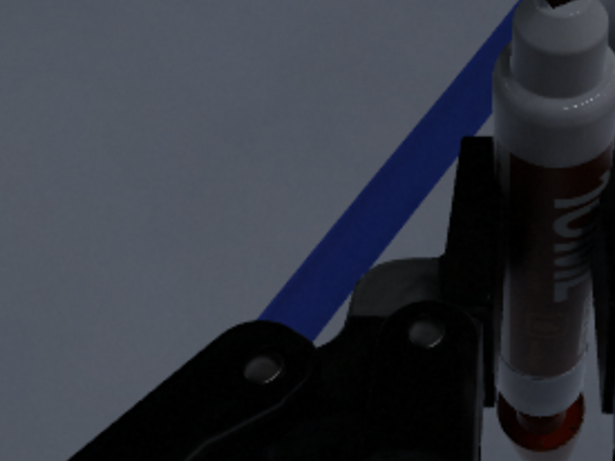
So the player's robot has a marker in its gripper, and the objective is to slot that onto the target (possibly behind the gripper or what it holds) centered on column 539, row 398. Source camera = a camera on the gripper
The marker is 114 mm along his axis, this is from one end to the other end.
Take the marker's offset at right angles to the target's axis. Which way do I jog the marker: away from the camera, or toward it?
toward
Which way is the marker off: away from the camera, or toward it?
away
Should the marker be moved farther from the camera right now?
No
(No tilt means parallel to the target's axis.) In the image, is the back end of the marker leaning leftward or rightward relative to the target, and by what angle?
Rightward, 4.5°
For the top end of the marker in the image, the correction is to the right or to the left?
left
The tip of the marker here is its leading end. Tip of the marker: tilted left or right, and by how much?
Left by 4.5°
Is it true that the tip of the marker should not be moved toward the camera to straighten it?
Yes
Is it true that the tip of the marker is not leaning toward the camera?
No
